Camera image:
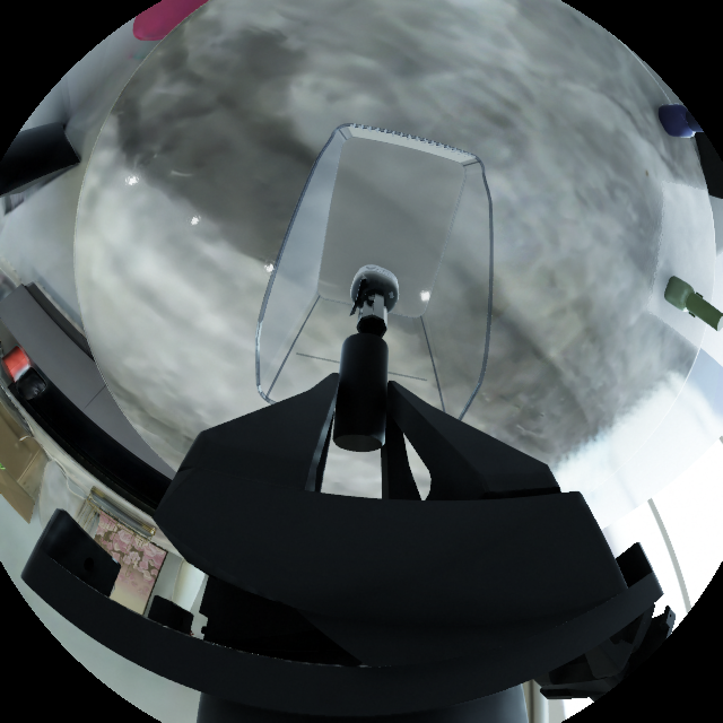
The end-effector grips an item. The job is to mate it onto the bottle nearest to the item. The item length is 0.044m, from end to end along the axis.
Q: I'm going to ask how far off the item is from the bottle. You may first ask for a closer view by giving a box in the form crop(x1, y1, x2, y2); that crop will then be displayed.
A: crop(230, 280, 470, 520)
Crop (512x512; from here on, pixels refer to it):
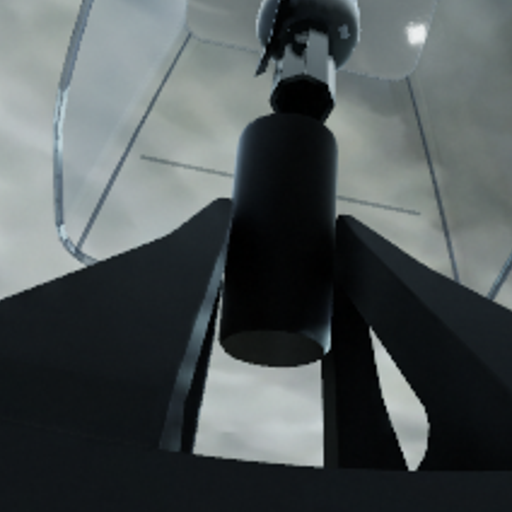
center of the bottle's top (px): x=301, y=103
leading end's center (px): x=287, y=146
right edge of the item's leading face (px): x=338, y=150
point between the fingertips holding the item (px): x=279, y=234
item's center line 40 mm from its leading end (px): x=274, y=328
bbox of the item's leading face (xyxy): [238, 112, 337, 177]
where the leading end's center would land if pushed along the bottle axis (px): x=293, y=93

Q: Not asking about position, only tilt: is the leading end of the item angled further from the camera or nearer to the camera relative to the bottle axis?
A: nearer

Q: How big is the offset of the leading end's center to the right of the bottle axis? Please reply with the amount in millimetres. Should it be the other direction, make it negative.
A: -2

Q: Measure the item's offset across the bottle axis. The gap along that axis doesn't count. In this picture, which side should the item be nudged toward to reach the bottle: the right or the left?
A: It should be nudged toward the right.

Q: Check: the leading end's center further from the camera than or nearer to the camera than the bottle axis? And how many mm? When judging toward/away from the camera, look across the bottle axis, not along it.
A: nearer, 2 mm

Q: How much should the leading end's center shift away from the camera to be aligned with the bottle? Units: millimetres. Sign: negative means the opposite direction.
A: 2
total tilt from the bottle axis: 18°
